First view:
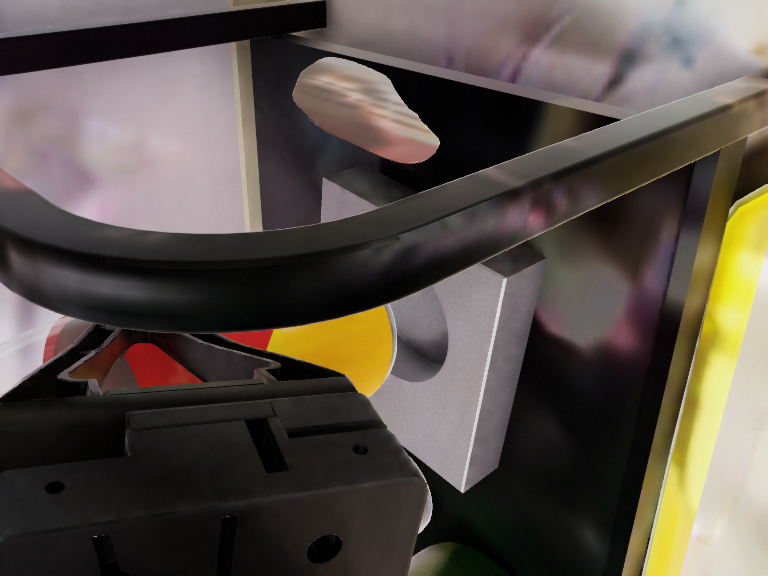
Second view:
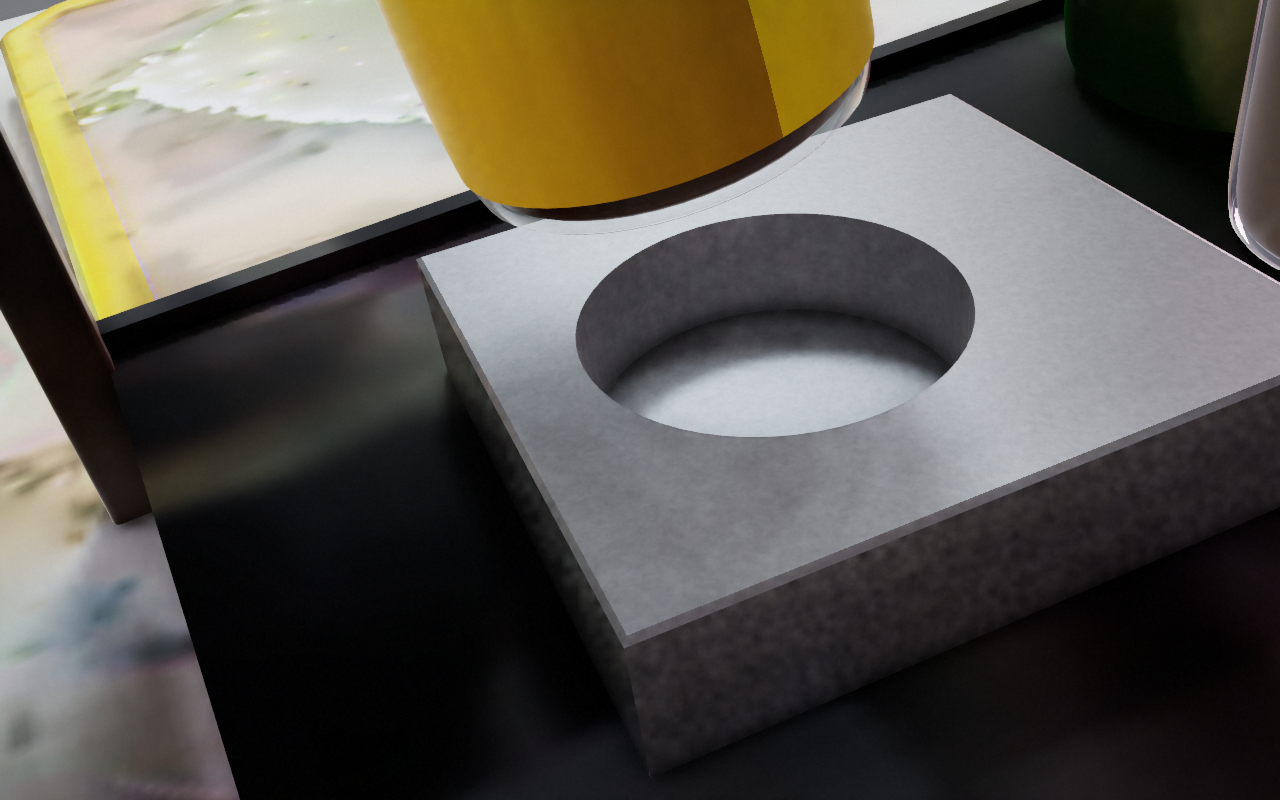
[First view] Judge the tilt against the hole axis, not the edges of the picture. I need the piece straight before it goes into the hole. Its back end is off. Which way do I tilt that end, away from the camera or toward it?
Away from the camera.
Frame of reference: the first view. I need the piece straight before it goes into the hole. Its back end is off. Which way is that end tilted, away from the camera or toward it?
Toward the camera.
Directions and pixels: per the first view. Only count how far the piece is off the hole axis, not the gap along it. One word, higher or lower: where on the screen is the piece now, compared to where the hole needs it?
higher
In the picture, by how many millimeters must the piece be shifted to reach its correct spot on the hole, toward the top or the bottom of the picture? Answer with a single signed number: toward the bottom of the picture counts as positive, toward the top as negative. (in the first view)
+5.1 mm
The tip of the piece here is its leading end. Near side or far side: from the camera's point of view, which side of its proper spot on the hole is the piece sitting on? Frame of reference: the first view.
Near side
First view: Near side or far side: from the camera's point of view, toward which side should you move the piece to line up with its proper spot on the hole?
Far side
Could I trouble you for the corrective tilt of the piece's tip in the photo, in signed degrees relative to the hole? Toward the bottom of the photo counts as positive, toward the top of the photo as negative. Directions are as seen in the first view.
-4°
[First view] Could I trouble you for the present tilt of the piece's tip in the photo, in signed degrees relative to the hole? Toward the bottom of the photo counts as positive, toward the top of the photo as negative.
+4°
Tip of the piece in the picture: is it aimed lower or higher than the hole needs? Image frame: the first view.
lower
